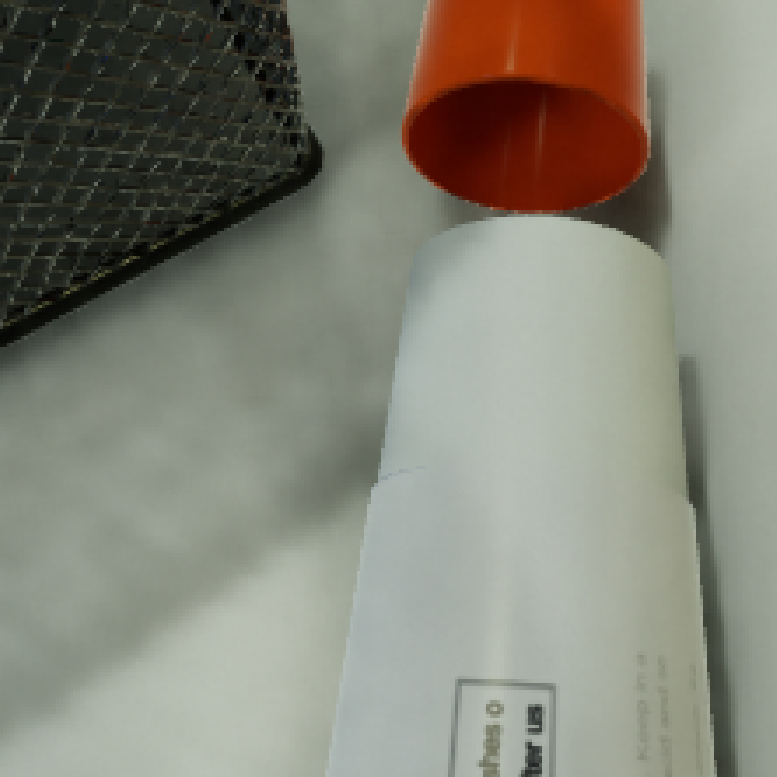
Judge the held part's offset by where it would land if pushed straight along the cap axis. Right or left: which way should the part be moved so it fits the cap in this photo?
left
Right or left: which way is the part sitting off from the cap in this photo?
right
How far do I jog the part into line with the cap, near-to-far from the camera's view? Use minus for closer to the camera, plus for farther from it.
+1.7 mm
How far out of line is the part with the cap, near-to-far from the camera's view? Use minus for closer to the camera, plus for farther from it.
-1.7 mm
